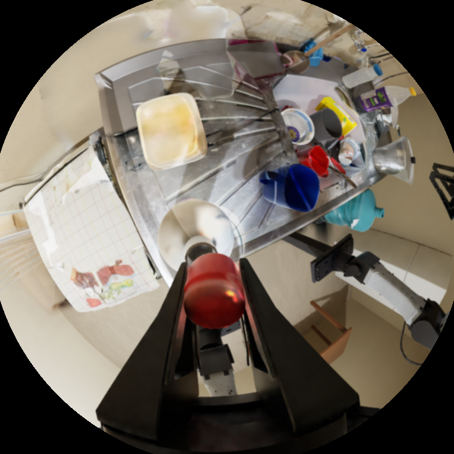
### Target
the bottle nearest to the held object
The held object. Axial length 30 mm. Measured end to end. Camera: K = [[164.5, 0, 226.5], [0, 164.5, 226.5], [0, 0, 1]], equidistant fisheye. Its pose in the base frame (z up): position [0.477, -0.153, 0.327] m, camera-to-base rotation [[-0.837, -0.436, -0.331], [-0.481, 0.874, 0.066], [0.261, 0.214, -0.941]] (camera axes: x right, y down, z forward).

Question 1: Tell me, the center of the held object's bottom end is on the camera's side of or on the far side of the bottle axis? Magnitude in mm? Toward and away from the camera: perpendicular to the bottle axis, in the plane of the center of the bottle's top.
3 mm to the far side
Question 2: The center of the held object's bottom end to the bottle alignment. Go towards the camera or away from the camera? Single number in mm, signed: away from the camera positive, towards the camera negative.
-3
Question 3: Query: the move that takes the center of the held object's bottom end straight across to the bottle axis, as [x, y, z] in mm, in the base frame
[4.3, 0.5, 0.0]
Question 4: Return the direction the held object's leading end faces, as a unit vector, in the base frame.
[-0.15, -0.11, -0.98]
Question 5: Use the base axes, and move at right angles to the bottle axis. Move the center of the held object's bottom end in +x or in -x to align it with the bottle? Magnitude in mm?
4 mm +x
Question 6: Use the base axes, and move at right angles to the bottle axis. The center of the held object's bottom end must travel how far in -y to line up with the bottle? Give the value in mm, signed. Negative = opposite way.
-1
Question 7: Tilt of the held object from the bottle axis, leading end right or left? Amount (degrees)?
10.3° right
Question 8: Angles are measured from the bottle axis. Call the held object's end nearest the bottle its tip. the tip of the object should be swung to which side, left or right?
left
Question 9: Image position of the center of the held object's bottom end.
[213, 274]
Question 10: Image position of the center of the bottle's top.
[202, 258]
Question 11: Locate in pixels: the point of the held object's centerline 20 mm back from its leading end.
[214, 296]
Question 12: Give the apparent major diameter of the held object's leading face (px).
50
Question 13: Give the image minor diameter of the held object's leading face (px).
43
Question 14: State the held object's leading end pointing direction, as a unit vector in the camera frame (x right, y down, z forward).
[-0.08, -0.24, 0.97]
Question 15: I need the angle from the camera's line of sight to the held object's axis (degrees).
30.4
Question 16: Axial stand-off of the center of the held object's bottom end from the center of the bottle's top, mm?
21 mm
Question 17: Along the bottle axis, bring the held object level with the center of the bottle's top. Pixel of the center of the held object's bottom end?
[208, 260]
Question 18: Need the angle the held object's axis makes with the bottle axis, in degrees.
10.5
